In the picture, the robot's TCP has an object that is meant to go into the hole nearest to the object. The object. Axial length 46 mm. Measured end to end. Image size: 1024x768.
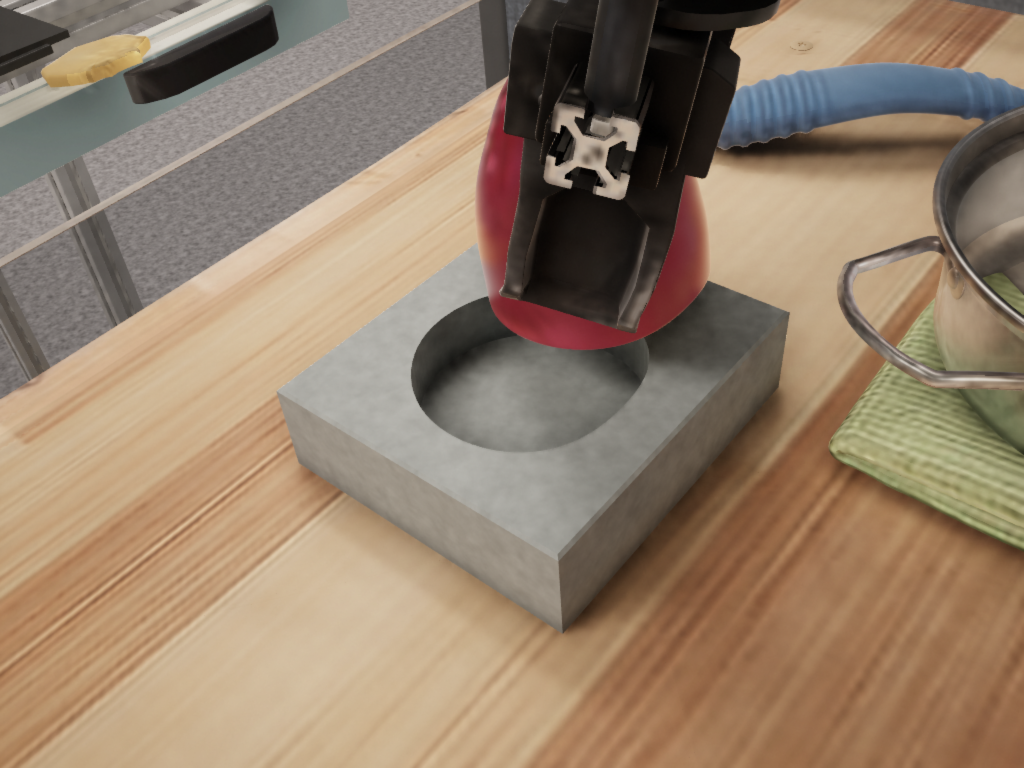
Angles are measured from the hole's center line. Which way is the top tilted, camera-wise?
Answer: Away from the camera.
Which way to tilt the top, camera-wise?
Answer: Toward the camera.
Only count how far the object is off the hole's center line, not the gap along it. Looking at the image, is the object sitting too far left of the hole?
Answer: No
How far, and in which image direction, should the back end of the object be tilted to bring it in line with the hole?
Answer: 5° to the right
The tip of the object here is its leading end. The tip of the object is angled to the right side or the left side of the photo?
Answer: It is angled to the right side.
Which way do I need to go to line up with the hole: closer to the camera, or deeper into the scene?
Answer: Closer to the camera.
